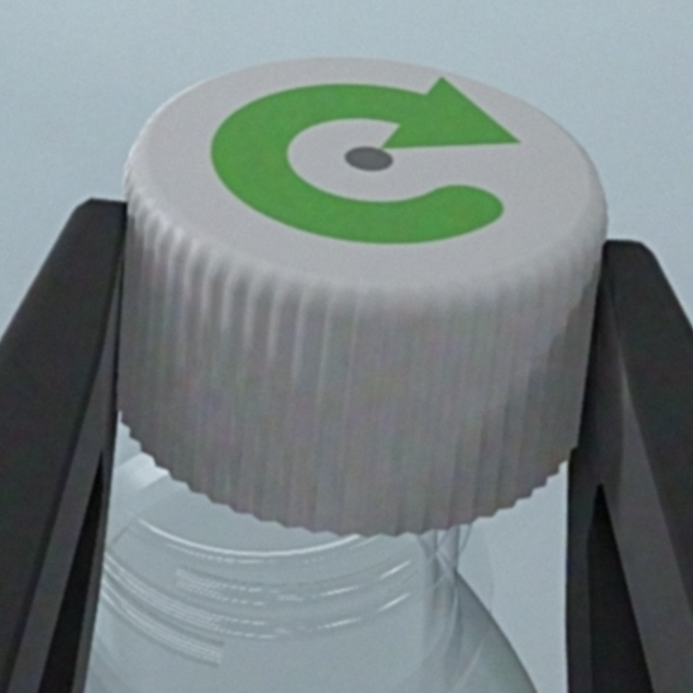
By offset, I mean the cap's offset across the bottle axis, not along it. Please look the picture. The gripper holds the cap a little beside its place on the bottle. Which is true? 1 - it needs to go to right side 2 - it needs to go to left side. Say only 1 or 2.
2
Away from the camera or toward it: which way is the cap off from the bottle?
toward
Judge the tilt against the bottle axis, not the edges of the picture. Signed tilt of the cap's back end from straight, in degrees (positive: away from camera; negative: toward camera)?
+9°
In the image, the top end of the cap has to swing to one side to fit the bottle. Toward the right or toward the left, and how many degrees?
Toward the left, 4°
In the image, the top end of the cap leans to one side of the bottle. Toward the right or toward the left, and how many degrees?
Toward the right, 4°
